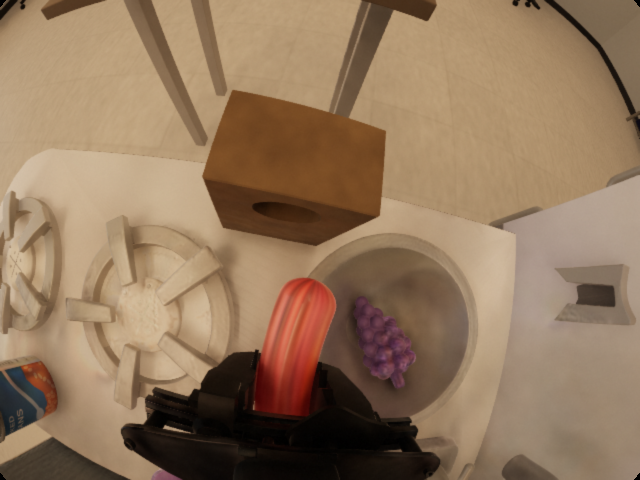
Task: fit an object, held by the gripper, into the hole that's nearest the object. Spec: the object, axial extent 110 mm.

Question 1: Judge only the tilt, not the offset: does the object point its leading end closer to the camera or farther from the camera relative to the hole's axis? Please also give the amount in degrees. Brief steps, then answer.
If it were straight, the object would be seen about 88° from end-on
It's seen about 92° from end-on
Its rear end leans 92 - 88 = 4° farther from the camera, so its leading end points closer to the camera
Answer: 4° closer
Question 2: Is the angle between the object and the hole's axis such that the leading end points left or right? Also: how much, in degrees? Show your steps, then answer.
Leading end at (308, 277)
50 mm back along its center line: (293, 382)
If it were straight, that would be at (292, 385)
The difference has a component of 1.8 px right
At about 2.2 px/mm, that's 1.8 / 2.2 = 0.8 mm
Its rear end leans asin(0.8 / 50) = 1° that way, so its leading end points left
Answer: 1° left
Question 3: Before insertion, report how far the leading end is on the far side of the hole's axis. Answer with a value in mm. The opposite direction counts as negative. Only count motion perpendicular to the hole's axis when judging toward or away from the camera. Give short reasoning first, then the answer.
Leading end at (308, 277), hole at (286, 213)
Gap along the axis ≈ 26.1 mm
Pushed straight in, it lands at (317, 220)
Its miss has a component of 2.2 px farther from the camera
Scale that way ≈ 0.57 px/mm
Offset = 2.2 / 0.57 = 3.9 mm
Answer: 3.9
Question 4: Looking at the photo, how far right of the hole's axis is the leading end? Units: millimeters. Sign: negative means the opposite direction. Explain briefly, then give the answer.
Leading end at (308, 277), hole at (286, 213)
Gap along the axis ≈ 26.1 mm
Pushed straight in, it lands at (317, 220)
Its miss has a component of 31.7 px right
Scale that way ≈ 2.24 px/mm
Offset = 31.7 / 2.24 = 14.2 mm
Answer: 14.2
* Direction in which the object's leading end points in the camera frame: [0.14, -0.99, 0.10]
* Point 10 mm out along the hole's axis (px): (282, 235)
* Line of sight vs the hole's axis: 75°
